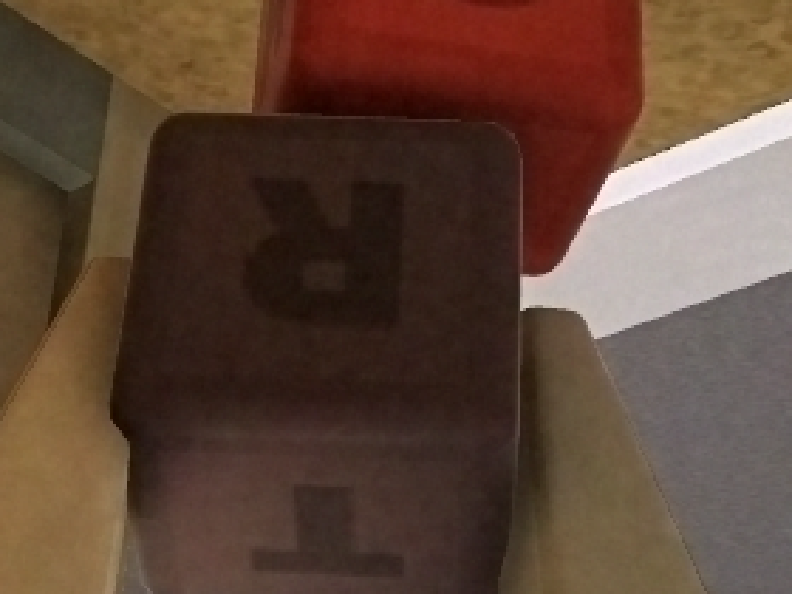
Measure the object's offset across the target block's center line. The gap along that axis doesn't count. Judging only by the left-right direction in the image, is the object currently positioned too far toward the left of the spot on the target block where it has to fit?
Yes
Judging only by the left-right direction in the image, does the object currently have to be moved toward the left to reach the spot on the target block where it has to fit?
No
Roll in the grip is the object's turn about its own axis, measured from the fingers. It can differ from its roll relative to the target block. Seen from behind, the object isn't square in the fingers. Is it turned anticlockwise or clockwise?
anticlockwise
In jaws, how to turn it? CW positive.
+8°
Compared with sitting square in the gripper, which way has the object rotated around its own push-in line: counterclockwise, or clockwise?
It has rotated counterclockwise, by 8 degrees.
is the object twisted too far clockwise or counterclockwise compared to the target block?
counterclockwise
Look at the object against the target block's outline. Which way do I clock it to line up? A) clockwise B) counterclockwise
A
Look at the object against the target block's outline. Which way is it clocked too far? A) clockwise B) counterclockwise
B
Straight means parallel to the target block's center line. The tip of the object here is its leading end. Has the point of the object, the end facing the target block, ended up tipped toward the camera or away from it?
Away from it
